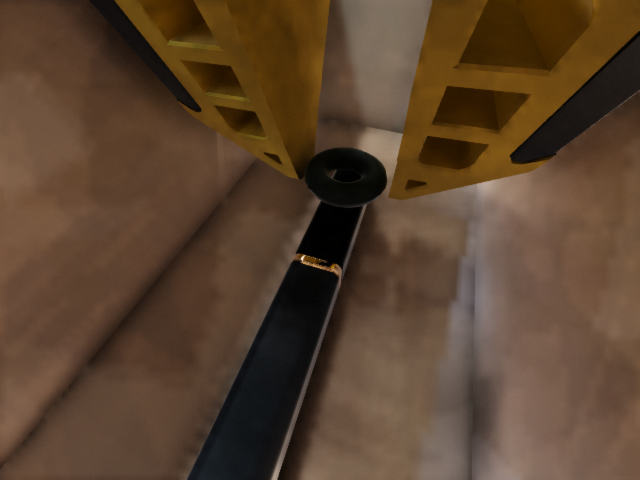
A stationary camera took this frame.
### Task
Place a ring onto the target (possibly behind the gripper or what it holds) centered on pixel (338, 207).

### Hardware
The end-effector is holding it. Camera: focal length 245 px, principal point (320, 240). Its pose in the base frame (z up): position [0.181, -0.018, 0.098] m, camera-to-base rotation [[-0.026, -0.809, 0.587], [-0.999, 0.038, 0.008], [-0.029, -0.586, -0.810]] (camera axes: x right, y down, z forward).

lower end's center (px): (344, 183)
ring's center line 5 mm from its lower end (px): (345, 170)
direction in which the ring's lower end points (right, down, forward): [-0.01, 0.65, 0.76]
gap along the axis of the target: 4.3 mm
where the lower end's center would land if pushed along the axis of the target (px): (343, 193)
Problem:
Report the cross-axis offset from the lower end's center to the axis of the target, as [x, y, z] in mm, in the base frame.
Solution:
[-6.5, 2.3, 0.0]
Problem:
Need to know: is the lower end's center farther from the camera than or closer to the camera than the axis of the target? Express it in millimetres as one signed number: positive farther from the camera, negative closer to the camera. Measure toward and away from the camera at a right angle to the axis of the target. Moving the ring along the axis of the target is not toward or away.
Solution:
6.7
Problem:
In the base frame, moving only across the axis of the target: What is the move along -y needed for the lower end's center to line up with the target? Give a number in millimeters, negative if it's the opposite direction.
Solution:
-2.3
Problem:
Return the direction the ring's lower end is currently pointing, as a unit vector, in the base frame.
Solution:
[-0.09, 0.04, -1.00]
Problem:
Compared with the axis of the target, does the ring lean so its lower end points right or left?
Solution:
left
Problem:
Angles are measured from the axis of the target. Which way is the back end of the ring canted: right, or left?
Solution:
It's canted right.
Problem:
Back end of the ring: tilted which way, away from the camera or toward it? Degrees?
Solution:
Away from the camera, 5°
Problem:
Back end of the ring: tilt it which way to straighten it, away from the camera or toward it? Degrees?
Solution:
Toward the camera, 5°
